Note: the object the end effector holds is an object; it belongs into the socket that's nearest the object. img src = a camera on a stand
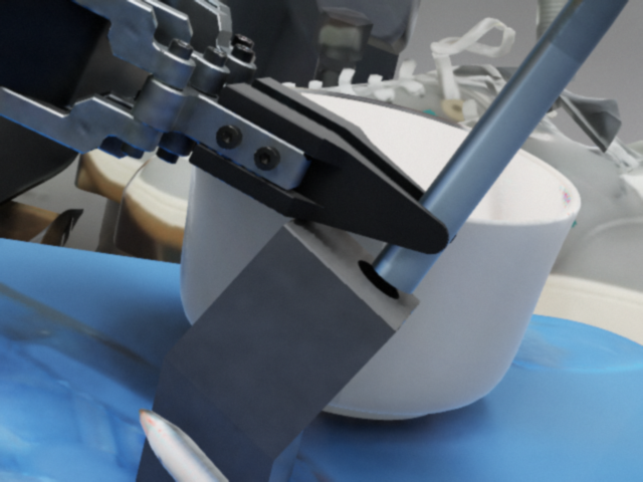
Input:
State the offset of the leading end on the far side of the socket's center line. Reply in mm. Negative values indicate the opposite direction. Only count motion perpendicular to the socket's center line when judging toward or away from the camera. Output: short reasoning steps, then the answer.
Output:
Leading end at (392, 278), socket at (378, 279)
Gap along the axis ≈ 2.7 mm
Pushed straight in, it lands at (384, 286)
Its miss has a component of 0.6 px closer to the camera
Scale that way ≈ 1.12 px/mm
Offset = 0.6 / 1.12 = 0.5 mm
Answer: -0.5
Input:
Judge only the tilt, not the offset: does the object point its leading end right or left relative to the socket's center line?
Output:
Right
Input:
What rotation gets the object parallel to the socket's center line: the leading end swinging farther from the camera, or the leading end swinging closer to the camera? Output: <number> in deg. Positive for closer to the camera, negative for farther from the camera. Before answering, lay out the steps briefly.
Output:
If it were straight, the object would be seen about 75° from end-on
It's seen about 76° from end-on
Its tail end leans 76 - 75 = 1° farther from the camera, so its leading end points closer to the camera
Answer: -1
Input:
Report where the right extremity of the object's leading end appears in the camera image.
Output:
(412, 293)
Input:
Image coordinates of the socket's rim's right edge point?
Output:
(398, 298)
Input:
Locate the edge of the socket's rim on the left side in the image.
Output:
(358, 260)
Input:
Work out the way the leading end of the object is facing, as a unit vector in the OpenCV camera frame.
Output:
[-0.57, 0.78, 0.25]
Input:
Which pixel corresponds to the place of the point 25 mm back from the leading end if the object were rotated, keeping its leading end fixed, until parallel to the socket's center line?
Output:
(464, 201)
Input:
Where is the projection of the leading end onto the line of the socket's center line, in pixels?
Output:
(386, 271)
